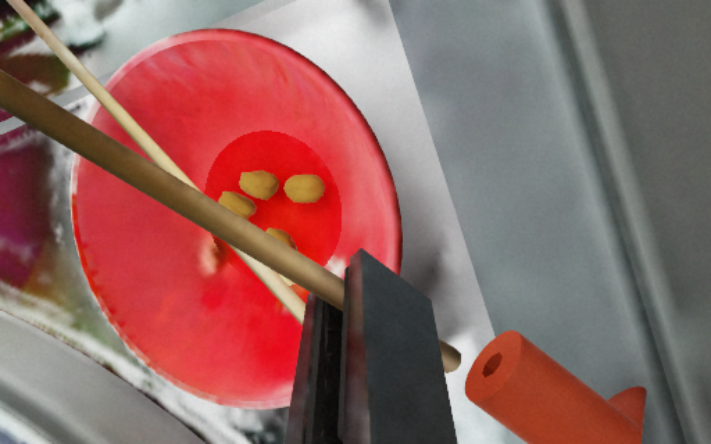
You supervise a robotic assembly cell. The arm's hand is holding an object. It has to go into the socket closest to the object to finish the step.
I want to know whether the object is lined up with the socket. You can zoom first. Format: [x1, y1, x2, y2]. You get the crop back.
[410, 304, 550, 444]
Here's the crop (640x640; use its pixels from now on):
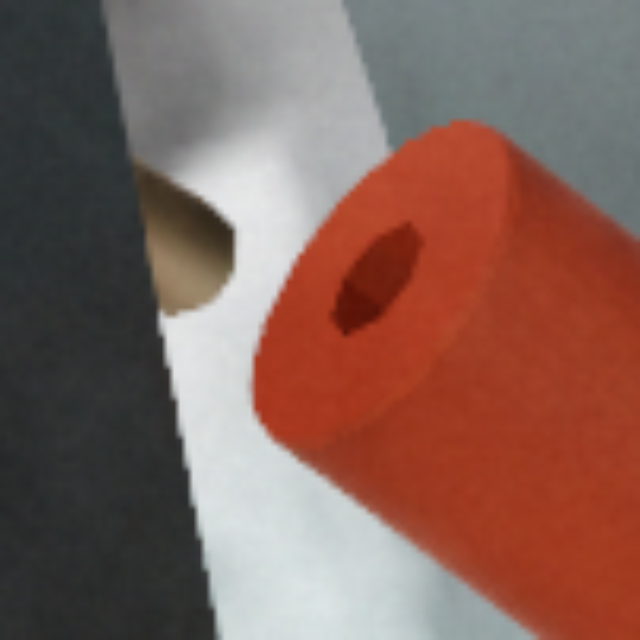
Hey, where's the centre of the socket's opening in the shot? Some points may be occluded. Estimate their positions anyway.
(376, 278)
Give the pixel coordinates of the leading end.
(206, 270)
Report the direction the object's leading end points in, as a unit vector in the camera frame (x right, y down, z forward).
[0.74, 0.50, 0.46]
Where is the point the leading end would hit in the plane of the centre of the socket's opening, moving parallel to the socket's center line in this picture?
(343, 373)
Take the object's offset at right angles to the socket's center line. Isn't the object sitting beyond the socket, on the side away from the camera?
No
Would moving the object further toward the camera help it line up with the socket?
No
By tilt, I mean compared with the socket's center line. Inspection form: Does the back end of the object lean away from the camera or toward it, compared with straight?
The back end leans 17° toward the camera.
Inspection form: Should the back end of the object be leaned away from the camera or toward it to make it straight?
The back end should be leaned 17° away from the camera.
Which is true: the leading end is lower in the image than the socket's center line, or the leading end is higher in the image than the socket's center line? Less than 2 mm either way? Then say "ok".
Lower
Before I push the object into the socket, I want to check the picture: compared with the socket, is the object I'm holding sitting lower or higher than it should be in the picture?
lower
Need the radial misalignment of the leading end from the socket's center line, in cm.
0.7
